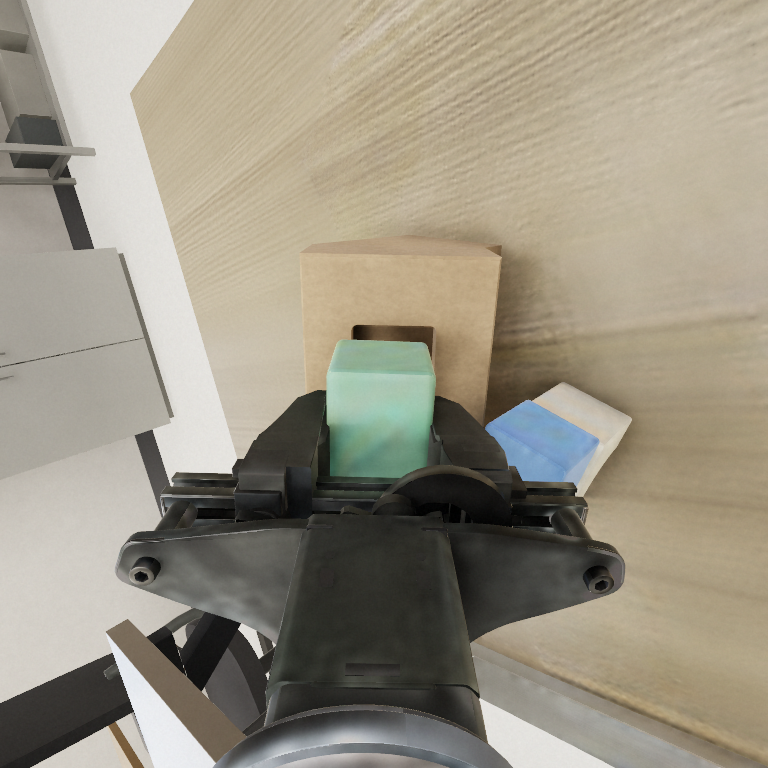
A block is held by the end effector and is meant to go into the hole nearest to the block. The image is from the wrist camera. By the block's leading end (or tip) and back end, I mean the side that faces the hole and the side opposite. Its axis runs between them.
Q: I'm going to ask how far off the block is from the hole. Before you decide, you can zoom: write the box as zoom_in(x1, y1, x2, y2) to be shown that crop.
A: zoom_in(210, 240, 520, 550)
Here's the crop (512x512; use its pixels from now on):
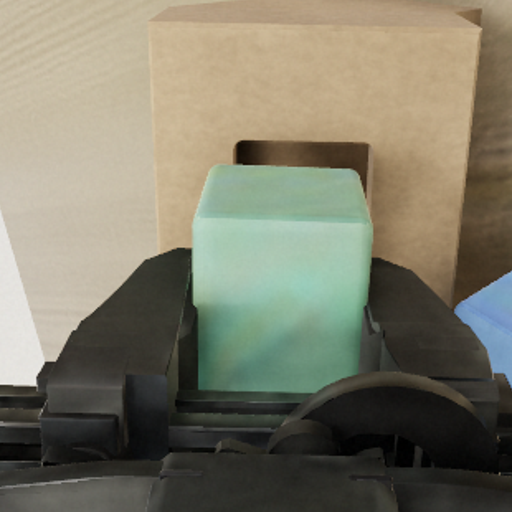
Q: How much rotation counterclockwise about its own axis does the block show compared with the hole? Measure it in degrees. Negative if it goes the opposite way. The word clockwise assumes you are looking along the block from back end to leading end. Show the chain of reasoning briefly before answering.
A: Across its leading end, its midline runs from (208,297) to (350,302)
Matched to the hole, that would run from (208,298) to (350,301)
So it's rolled about 1° clockwise
Answer: -1
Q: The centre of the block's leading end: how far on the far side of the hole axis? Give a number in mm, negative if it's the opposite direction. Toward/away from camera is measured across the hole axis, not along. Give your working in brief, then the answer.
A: Leading end at (279,300), hole at (300,269)
Gap along the axis ≈ 15.4 mm
Pushed straight in, it lands at (280,269)
Its miss has a component of 0.5 px farther from the camera
Scale that way ≈ 4.06 px/mm
Offset = 0.5 / 4.06 = 0.1 mm
Answer: +0.1
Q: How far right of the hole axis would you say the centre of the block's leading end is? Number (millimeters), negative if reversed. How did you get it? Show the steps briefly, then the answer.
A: Leading end at (279,300), hole at (300,269)
Gap along the axis ≈ 15.4 mm
Pushed straight in, it lands at (280,269)
Its miss has a component of 19.6 px left
Scale that way ≈ 4.44 px/mm
Offset = 19.6 / 4.44 = 4.4 mm
Answer: -4.4
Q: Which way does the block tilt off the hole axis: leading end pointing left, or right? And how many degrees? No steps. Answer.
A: 0 deg
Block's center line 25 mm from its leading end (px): (277,363)
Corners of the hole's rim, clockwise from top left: (232,139), (375,142), (360,383), (234,380)
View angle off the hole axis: 24 deg
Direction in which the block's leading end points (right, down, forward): [0.01, -0.37, 0.93]
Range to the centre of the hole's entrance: 17.8 cm
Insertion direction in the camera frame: [0.01, -0.37, 0.93]
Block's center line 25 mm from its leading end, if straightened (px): (277,362)
